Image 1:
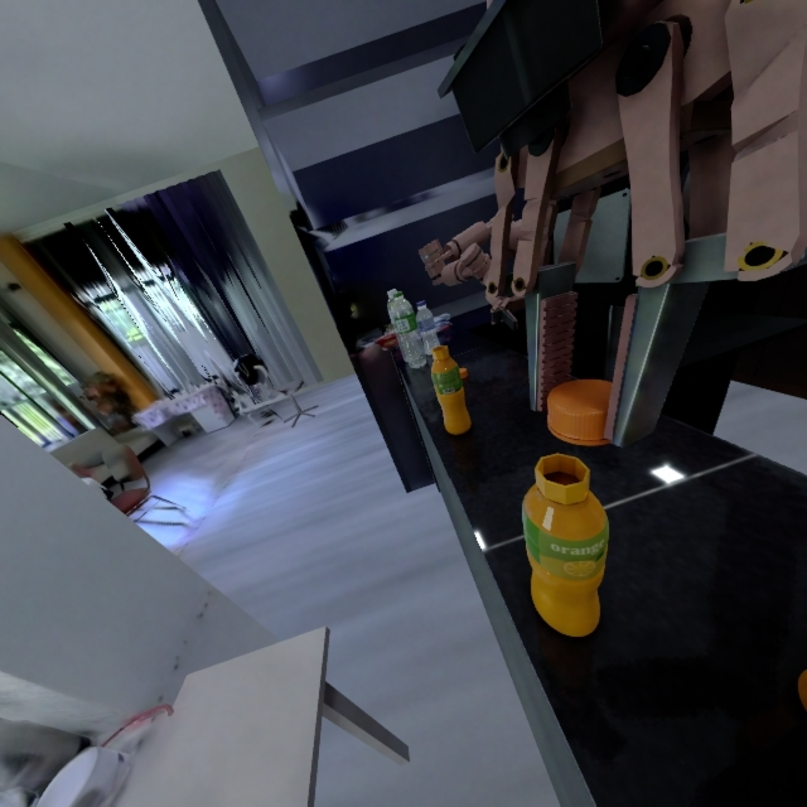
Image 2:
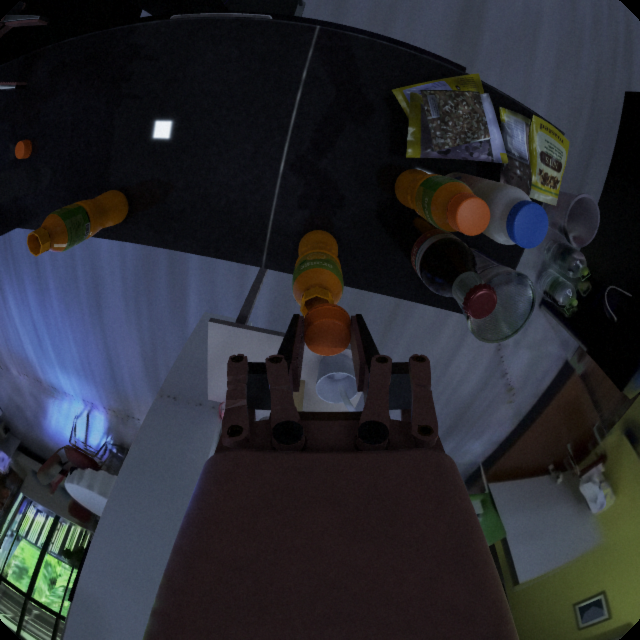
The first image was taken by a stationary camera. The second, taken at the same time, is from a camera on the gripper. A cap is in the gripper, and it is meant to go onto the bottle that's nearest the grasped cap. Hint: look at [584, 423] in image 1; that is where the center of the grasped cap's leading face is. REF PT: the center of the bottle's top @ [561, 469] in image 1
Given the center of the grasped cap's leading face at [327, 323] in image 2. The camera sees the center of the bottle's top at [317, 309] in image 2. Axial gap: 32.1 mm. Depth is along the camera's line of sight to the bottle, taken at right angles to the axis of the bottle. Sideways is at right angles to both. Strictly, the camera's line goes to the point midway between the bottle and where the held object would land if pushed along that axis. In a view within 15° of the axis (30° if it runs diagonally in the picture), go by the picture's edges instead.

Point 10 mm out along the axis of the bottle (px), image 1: [561, 456]
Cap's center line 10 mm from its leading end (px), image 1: [584, 407]
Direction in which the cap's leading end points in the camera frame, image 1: [0.35, 0.82, 0.46]
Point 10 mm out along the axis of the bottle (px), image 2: [317, 316]
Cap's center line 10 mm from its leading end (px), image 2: [327, 332]
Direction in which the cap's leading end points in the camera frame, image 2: [0.00, -0.57, 0.82]
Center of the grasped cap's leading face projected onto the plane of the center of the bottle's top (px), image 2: [326, 301]
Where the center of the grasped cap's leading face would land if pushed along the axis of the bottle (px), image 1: [583, 470]
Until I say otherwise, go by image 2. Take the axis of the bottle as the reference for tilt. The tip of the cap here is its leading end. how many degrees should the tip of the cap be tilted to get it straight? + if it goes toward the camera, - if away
-3°
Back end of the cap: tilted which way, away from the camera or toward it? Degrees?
Away from the camera, 3°
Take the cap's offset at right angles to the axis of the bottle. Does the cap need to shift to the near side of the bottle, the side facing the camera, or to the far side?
far
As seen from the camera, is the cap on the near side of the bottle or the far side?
near
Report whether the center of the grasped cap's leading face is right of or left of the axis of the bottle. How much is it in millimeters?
7 mm right
